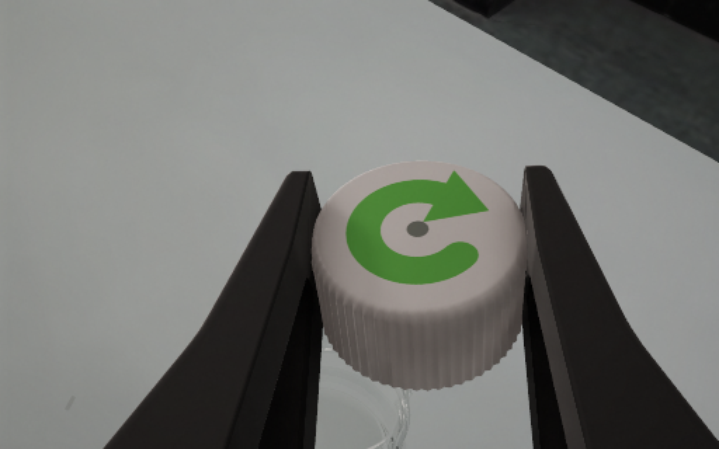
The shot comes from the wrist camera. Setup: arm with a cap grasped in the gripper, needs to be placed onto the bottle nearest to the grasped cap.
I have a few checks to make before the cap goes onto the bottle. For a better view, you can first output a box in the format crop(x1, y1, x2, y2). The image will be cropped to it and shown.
crop(170, 29, 590, 449)
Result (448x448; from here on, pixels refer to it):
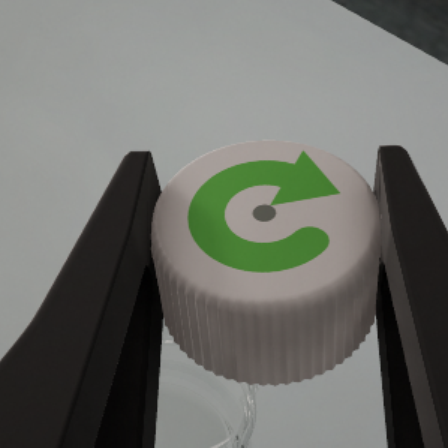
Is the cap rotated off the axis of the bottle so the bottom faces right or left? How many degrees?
Right, 13°
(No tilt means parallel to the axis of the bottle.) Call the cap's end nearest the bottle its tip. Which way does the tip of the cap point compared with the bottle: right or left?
Right
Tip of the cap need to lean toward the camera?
Yes
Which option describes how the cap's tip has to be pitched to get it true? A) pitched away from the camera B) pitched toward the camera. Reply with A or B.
B
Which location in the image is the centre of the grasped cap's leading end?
(268,292)
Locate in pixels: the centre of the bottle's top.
(174,384)
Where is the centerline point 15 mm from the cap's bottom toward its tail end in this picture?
(265,222)
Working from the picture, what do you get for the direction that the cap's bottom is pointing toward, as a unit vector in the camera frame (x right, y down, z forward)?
[0.08, 0.69, 0.72]
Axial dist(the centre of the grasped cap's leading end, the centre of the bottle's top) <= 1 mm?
No
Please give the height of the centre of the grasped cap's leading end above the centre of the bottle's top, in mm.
26 mm
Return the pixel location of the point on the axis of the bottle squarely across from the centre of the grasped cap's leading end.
(198,285)
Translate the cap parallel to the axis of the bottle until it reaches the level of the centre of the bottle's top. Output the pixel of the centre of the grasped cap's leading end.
(236,390)
